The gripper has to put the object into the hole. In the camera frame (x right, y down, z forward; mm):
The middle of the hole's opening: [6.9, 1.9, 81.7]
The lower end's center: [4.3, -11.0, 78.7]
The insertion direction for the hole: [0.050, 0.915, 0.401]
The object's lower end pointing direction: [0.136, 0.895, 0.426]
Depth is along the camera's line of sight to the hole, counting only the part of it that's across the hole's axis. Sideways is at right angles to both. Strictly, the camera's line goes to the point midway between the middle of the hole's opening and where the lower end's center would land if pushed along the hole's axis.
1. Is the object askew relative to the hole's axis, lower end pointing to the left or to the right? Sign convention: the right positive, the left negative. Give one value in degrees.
5

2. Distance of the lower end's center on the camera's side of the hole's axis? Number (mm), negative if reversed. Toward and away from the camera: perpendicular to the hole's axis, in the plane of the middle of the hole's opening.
-2.4

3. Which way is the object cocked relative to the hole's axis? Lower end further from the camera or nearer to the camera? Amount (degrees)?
2° further

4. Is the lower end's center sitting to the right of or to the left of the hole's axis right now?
left
